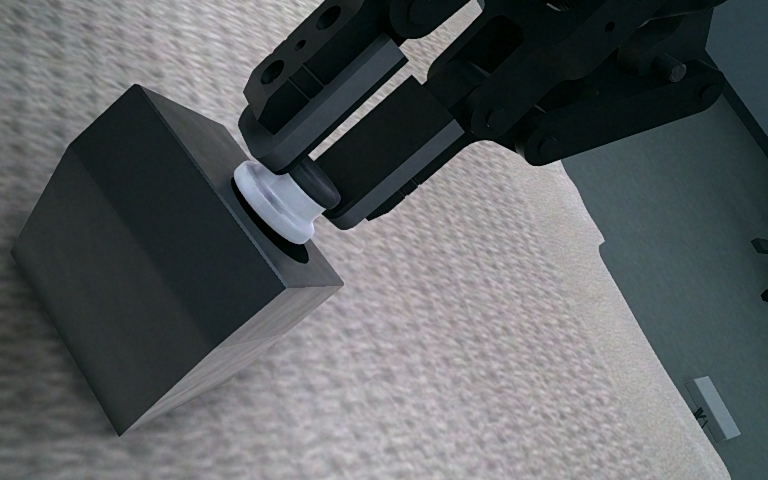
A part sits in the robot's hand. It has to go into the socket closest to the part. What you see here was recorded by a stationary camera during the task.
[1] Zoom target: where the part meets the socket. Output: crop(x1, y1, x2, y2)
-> crop(170, 100, 370, 300)
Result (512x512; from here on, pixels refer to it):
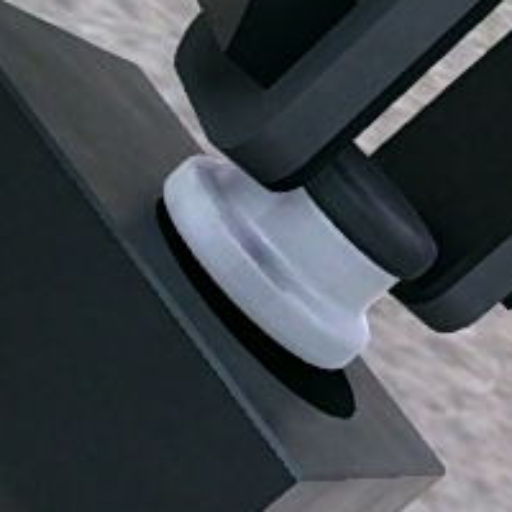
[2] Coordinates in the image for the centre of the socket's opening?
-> x=258, y=307
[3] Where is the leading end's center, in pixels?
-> x=251, y=277
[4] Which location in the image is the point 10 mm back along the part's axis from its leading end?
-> x=332, y=204
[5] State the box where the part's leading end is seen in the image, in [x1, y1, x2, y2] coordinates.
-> [157, 182, 339, 375]
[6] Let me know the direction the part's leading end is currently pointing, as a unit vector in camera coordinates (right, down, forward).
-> [-0.75, 0.65, 0.14]
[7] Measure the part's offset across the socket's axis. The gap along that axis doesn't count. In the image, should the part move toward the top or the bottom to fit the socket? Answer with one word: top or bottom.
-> bottom
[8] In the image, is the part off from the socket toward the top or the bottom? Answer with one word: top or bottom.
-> top
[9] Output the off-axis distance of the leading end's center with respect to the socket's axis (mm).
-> 2.8 mm
